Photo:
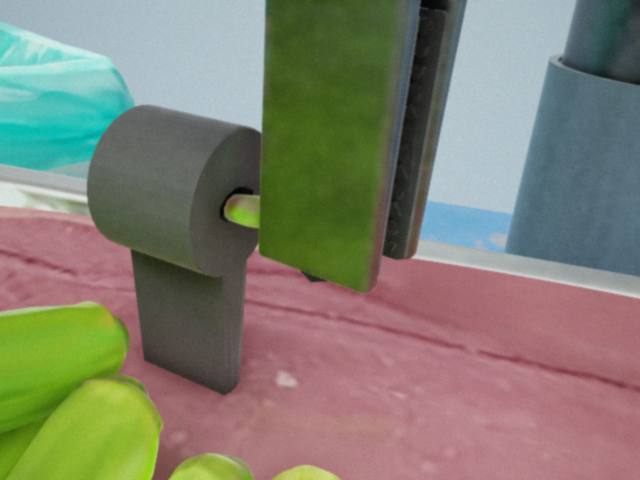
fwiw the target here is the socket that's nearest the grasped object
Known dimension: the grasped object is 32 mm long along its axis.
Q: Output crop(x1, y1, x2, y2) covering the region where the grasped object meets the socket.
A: crop(200, 150, 300, 250)
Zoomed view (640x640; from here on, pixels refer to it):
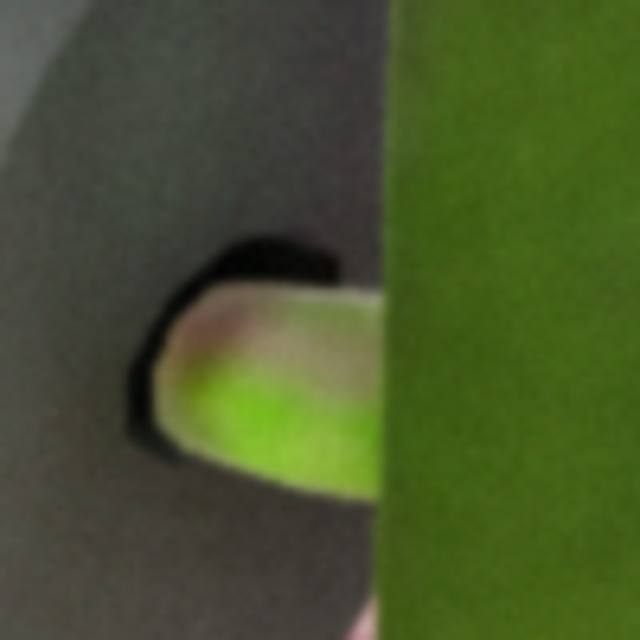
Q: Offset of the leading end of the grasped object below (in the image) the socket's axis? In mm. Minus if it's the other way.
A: 0.9
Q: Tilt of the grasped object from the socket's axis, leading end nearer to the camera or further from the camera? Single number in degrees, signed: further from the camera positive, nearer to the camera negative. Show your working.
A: Leading end at (217, 365)
10 mm back along its center line: (455, 410)
If it were straight, that would be at (455, 434)
The difference has a component of 5.9 px nearer to the camera
At about 13.35 px/mm, that's 5.9 / 13.35 = 0.4 mm
Its back end leans asin(0.4 / 10) = 2° that way, so its leading end points further from the camera
Final answer: 2
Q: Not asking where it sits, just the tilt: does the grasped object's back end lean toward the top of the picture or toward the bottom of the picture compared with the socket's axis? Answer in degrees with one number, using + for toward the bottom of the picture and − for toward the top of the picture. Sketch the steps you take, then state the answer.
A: Leading end at (217, 365)
10 mm back along its center line: (455, 410)
If it were straight, that would be at (455, 434)
The difference has a component of 22.8 px toward the top of the picture
At about 28.69 px/mm, that's 22.8 / 28.69 = 0.8 mm
Its back end leans asin(0.8 / 10) = 5° that way, so its leading end points toward the bottom of the picture
Final answer: -5
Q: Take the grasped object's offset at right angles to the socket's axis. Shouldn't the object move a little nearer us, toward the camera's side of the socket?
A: No
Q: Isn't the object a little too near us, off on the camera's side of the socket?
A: Yes
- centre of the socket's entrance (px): (237, 344)
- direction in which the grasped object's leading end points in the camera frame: [-0.89, -0.18, 0.42]
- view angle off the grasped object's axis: 56 degrees
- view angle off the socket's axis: 59 degrees
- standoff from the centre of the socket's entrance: 1.1 mm
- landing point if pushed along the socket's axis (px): (192, 357)
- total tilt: 5 degrees
